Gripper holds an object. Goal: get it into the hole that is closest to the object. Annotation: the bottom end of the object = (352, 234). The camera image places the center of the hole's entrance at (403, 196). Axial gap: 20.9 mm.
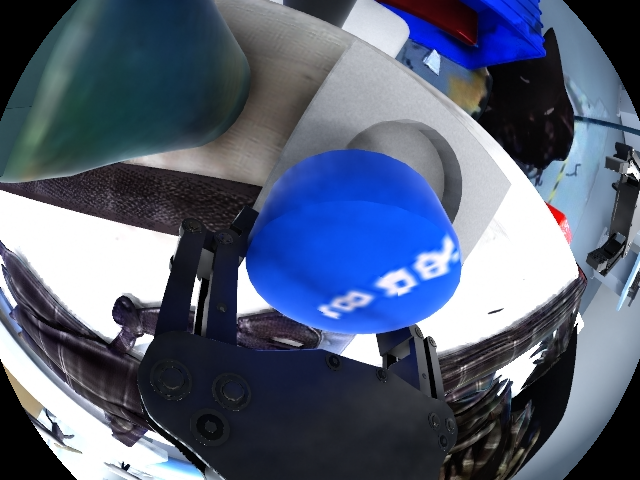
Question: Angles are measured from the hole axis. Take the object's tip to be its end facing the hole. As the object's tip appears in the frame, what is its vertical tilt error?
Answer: Tip tilted up
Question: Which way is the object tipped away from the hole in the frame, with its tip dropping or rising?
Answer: rising
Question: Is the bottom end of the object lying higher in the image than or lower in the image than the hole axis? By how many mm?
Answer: 10.9 mm lower
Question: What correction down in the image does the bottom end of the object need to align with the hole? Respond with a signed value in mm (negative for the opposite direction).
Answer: -10.9
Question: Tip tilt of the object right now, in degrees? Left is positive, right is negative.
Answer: -14°
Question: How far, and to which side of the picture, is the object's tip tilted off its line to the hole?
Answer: 14° to the right
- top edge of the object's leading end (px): (356, 147)
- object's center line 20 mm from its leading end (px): (350, 274)
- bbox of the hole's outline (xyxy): [328, 118, 462, 263]
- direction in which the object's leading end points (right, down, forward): [0.13, -0.69, 0.71]
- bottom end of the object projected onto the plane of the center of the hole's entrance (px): (341, 218)
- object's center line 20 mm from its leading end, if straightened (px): (367, 258)
